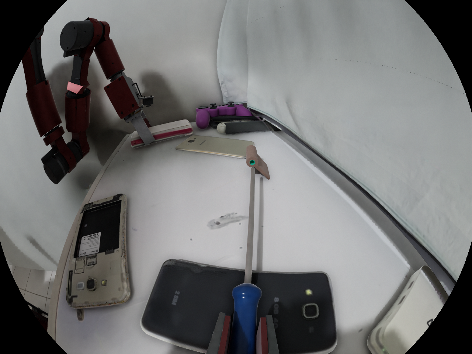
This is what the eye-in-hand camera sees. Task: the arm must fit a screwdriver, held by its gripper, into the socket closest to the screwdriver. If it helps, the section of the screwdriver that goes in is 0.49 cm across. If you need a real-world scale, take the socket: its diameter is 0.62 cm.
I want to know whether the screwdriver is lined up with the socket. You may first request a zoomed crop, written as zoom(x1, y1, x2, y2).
zoom(180, 120, 280, 220)
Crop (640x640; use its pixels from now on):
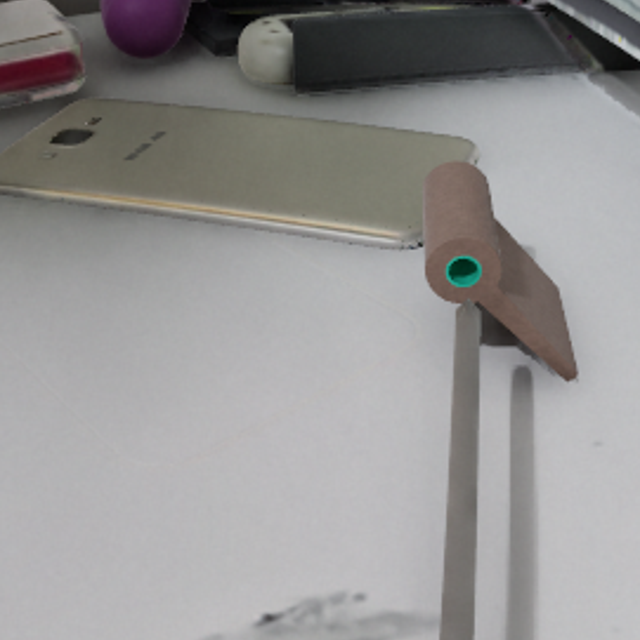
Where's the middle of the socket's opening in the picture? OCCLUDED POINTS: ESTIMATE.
(463, 271)
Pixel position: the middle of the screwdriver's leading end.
(468, 299)
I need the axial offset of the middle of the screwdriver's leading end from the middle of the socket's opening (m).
0.012 m
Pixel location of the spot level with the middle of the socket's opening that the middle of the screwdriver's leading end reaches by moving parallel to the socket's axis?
(465, 268)
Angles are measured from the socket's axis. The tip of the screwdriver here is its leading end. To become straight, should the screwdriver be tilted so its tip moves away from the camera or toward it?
It should be tilted so its tip moves away from the camera.
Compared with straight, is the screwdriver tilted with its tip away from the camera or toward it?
It's tilted with its tip toward the camera.
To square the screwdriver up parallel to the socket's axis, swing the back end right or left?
right
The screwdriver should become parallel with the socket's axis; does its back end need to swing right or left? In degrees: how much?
right, 4 deg
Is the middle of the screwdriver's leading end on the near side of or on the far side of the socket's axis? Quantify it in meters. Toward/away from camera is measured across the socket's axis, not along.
near side, 0.001 m
